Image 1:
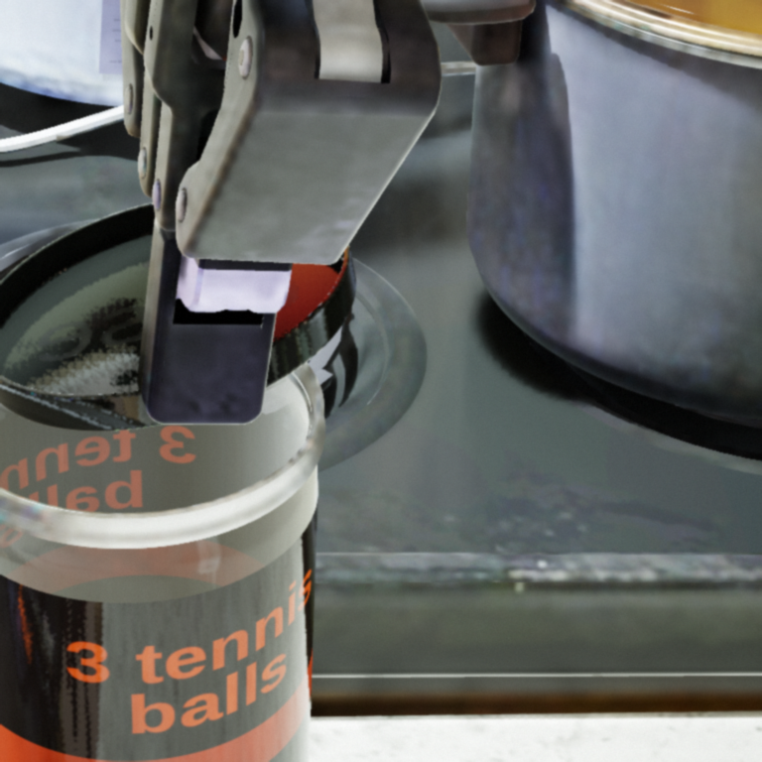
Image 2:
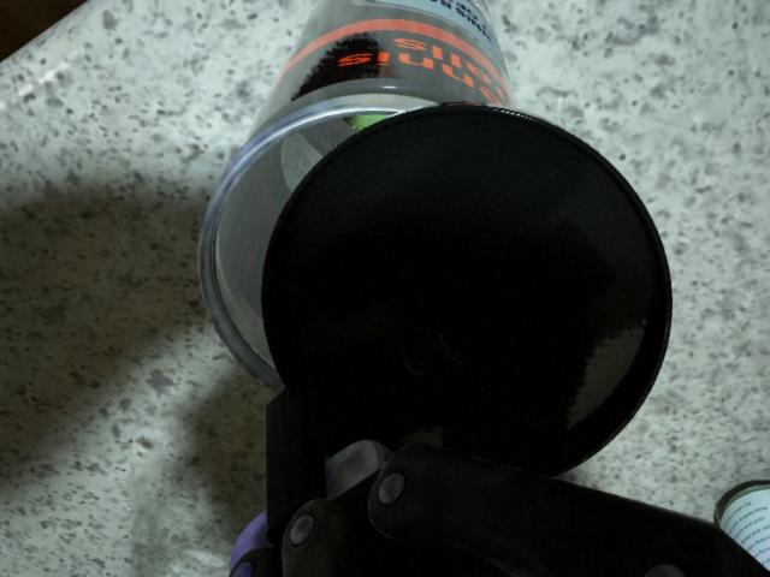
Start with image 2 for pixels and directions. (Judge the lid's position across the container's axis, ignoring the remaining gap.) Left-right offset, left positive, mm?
-17 mm
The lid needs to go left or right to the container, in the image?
Left
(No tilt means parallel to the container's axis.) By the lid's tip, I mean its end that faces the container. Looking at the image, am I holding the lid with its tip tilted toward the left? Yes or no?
No
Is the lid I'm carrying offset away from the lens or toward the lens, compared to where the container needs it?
It's offset toward the lens.
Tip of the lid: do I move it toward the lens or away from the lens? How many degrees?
Toward the lens, 13°
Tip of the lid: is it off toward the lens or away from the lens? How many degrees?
Away from the lens, 13°
